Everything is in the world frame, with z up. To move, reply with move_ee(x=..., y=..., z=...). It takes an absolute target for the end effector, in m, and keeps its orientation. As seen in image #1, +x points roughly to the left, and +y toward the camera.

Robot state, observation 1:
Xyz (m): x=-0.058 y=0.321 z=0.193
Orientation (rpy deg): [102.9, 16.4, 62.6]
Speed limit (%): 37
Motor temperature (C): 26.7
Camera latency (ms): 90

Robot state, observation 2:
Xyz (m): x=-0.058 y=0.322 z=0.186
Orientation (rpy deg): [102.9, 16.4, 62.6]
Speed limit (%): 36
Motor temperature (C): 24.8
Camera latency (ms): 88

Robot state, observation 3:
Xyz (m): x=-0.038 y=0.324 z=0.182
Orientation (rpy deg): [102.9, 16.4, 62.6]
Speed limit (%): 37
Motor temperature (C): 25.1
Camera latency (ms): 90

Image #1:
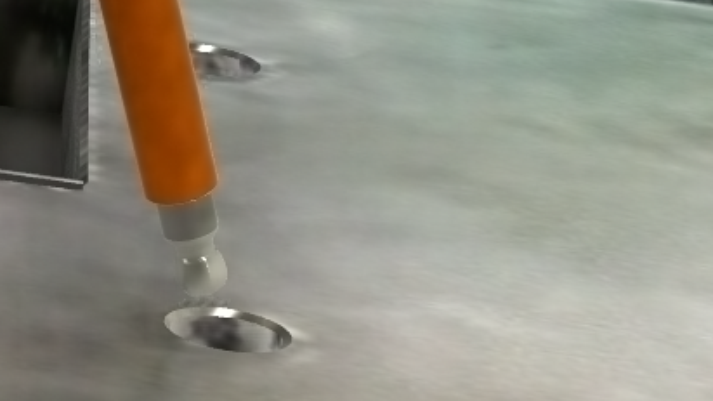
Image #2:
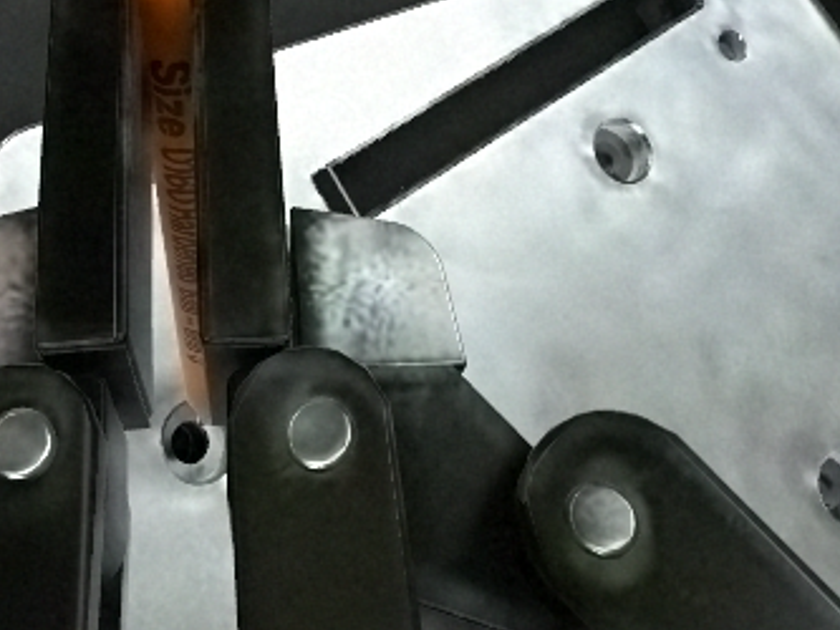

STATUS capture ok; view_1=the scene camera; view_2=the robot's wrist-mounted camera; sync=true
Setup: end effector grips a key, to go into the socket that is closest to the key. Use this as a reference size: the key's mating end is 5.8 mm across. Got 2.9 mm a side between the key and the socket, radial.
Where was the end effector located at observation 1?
x=-0.058 y=0.321 z=0.193
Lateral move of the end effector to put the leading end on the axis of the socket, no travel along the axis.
move_ee(x=-0.041, y=0.327, z=0.182)
